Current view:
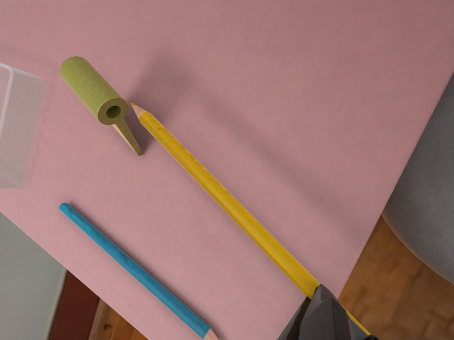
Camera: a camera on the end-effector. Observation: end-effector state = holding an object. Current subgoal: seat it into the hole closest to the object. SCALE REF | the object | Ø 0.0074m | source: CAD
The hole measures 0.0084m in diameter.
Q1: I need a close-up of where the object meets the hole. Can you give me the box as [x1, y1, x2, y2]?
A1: [80, 50, 180, 150]
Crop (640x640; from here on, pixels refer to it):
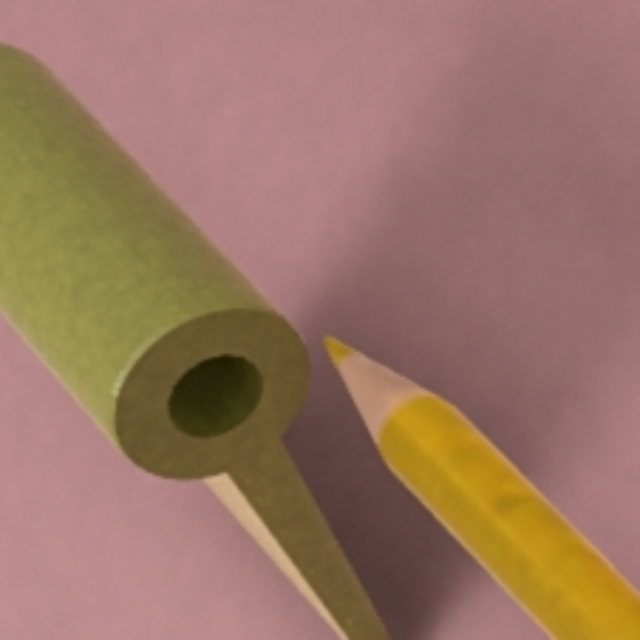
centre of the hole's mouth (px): [216, 397]
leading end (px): [327, 339]
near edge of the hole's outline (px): [188, 369]
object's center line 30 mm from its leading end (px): [538, 556]
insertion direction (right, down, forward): [-0.68, -0.67, 0.30]
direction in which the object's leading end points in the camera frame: [-0.68, -0.66, 0.31]
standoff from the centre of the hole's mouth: 0 mm
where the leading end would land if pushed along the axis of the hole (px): [324, 337]

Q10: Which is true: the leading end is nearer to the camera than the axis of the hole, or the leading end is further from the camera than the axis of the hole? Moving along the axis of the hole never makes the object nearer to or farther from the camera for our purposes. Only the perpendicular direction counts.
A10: further

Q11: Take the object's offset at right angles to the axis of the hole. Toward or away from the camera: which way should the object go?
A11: Toward the camera
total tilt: 0.8°
